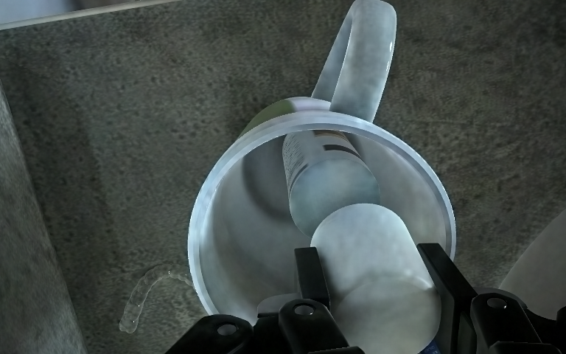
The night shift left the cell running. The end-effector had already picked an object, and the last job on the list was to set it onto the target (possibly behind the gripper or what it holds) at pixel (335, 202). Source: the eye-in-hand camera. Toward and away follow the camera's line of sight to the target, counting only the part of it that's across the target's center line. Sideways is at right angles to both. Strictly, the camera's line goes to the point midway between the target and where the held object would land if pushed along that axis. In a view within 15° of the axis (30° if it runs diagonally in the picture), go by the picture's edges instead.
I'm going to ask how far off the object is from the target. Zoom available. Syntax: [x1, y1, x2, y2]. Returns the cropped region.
[230, 114, 470, 354]
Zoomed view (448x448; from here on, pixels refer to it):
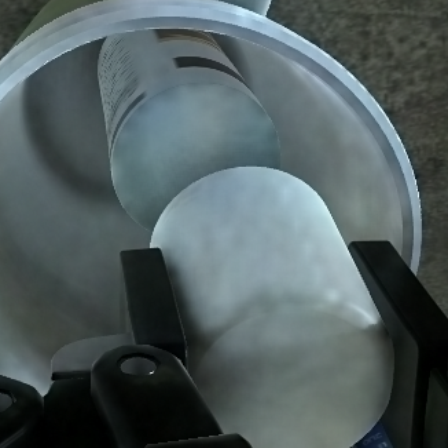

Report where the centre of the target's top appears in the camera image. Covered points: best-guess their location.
(196, 165)

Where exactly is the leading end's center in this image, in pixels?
(241, 248)

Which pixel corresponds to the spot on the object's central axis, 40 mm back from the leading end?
(286, 389)

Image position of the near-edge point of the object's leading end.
(211, 171)

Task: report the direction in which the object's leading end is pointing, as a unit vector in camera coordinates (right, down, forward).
[-0.03, -0.39, 0.92]

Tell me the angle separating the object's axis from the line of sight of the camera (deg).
32.5°

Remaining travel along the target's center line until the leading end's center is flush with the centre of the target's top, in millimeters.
19.4 mm

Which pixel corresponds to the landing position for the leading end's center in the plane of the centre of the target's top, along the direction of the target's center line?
(225, 208)

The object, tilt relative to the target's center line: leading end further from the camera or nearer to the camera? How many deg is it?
Nearer, 5.5°

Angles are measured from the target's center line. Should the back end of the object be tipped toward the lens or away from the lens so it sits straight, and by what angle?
Toward the lens, 5.5°

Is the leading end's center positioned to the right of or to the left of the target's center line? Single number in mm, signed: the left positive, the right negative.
-2.3

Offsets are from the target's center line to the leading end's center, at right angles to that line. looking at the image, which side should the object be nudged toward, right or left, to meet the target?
left

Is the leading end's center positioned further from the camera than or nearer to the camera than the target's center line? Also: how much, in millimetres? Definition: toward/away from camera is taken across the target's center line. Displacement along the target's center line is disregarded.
Further, 11.0 mm

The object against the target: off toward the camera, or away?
away

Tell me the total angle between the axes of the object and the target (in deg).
6.0°
